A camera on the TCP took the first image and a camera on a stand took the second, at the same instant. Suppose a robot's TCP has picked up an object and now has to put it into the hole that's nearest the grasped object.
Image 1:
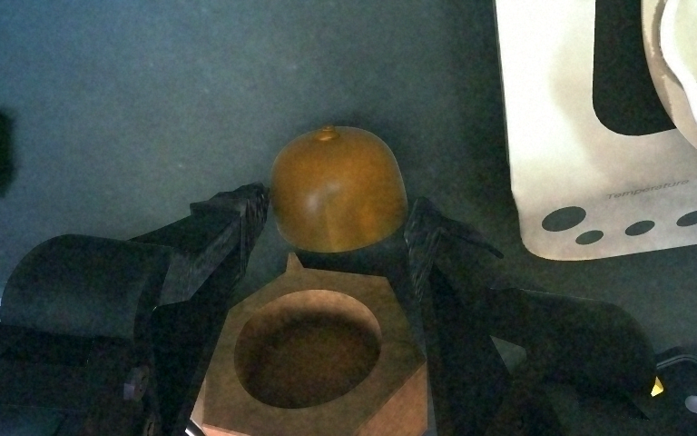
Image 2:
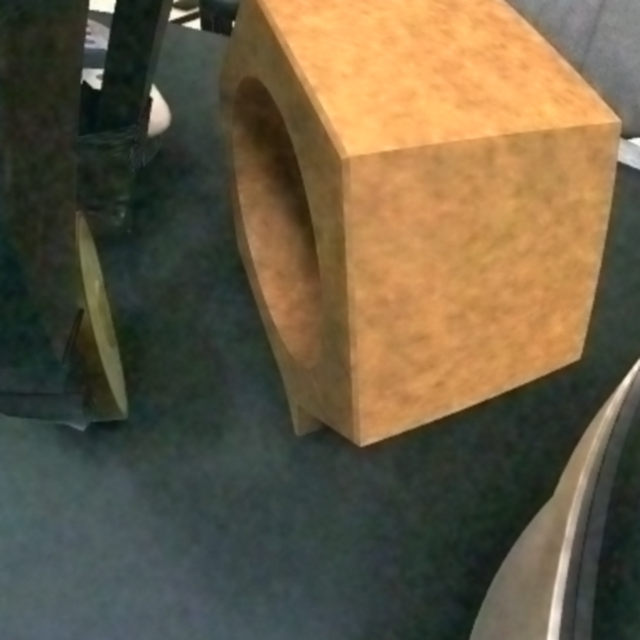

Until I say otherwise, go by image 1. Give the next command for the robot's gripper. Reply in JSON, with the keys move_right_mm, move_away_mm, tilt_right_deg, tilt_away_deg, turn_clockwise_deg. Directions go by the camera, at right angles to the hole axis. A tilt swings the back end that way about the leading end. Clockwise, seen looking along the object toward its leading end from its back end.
{"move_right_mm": -20.1, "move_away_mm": -23.1, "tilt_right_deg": 1, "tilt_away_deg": 1, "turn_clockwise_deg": 0}
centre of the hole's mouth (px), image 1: (307, 339)
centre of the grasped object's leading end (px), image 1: (342, 213)
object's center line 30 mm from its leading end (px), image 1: (329, 132)
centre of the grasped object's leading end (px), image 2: (107, 312)
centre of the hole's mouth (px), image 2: (267, 222)
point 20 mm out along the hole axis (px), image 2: (150, 246)
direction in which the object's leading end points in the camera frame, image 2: [0.92, -0.20, 0.34]
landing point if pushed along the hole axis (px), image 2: (252, 279)
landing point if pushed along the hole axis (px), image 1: (352, 281)
